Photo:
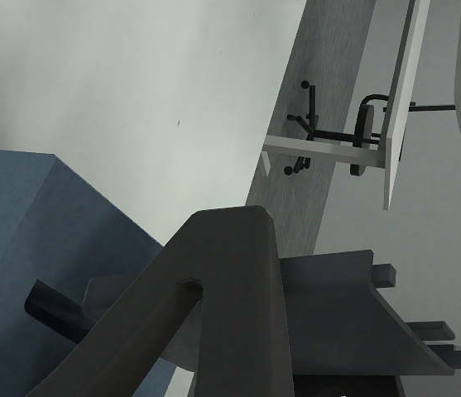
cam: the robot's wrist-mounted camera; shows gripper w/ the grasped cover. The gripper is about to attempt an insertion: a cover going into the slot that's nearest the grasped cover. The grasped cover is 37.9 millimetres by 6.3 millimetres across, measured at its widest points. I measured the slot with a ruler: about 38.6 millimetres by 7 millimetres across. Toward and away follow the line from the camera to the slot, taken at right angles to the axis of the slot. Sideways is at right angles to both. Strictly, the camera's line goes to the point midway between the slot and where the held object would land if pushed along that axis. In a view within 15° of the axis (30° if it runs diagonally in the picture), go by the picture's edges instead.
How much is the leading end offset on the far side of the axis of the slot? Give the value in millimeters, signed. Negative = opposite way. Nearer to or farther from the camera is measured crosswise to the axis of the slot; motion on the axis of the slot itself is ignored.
1.2

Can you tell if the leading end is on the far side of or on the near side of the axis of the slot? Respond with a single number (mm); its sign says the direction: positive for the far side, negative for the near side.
1.2

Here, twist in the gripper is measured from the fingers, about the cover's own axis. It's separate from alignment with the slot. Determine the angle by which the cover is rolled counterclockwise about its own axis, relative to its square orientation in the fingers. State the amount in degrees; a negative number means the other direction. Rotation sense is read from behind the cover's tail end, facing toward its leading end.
2
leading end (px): (139, 332)
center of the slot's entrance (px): (92, 333)
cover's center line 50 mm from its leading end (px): (371, 324)
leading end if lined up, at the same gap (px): (131, 345)
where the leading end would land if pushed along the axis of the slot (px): (100, 321)
